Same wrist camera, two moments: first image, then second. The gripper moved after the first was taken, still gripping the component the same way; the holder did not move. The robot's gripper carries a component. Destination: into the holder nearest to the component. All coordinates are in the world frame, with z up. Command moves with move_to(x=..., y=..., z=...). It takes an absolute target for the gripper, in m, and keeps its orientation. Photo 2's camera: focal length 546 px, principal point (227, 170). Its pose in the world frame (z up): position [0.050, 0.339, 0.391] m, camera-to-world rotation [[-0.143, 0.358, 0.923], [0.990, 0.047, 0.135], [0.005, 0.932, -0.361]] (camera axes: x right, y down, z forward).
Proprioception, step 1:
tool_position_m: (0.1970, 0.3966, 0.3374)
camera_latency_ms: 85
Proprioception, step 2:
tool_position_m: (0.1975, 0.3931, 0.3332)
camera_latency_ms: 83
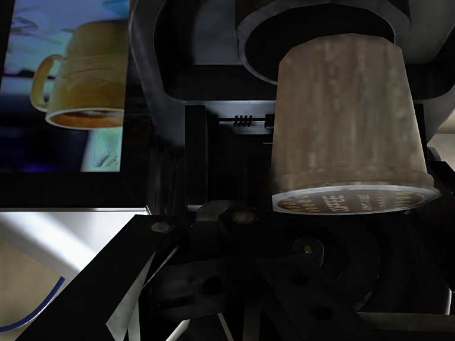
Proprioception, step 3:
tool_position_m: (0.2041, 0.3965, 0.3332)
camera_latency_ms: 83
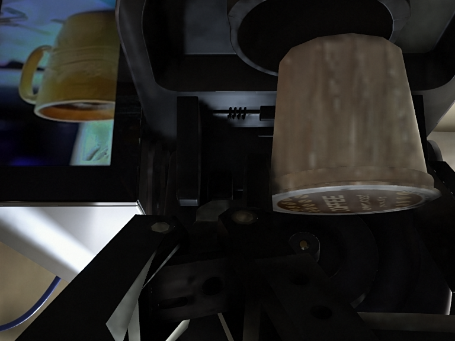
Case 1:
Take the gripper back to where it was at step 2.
move_to(x=0.1975, y=0.3931, z=0.3332)

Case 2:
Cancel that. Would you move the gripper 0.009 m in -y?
move_to(x=0.2041, y=0.3875, z=0.3332)
